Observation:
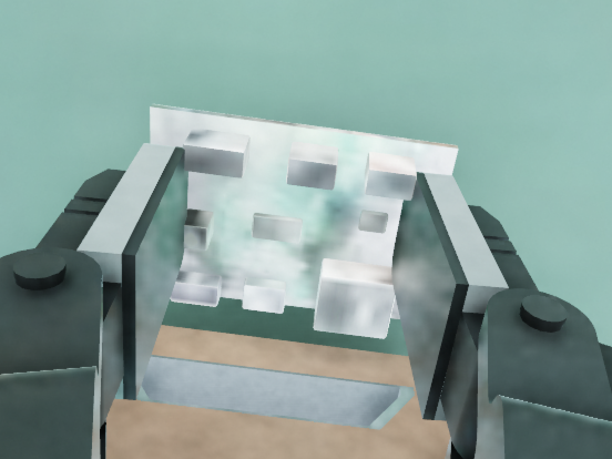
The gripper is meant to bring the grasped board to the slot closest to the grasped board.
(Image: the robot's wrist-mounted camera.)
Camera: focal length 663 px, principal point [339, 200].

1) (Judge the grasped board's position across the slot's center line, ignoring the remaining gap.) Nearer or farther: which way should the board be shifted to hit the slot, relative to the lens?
Nearer

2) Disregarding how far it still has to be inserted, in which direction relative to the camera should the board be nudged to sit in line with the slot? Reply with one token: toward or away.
toward

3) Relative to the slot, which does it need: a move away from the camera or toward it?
toward

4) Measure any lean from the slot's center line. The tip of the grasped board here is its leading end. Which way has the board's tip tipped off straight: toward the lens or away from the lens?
Away from the lens, by 3°.

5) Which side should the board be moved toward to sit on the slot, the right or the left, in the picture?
left

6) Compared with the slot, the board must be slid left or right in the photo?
Left

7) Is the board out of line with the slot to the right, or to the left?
right
